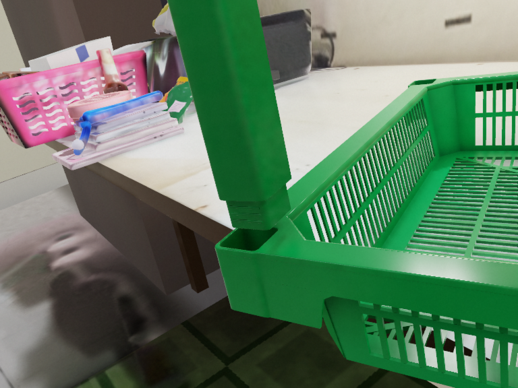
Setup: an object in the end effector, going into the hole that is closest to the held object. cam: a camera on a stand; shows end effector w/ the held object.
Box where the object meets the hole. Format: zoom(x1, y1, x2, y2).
zoom(120, 80, 390, 350)
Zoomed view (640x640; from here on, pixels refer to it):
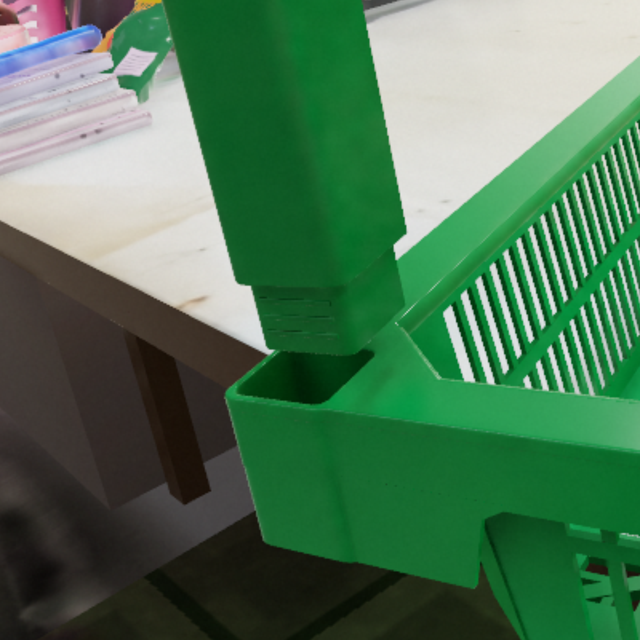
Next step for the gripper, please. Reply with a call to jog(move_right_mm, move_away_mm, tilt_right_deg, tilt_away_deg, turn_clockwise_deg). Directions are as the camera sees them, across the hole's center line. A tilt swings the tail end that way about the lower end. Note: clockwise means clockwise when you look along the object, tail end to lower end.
jog(-5.6, 0.3, 1, 0, 1)
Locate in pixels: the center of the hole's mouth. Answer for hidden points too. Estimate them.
(305, 372)
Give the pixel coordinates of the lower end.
(334, 328)
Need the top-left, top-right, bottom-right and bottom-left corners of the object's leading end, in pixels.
(262, 350), (317, 303), (406, 307), (354, 357)
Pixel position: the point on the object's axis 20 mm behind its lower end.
(305, 200)
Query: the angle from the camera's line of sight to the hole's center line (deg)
64
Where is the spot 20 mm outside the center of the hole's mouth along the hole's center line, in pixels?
(277, 248)
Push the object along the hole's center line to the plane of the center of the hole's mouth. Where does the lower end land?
(342, 365)
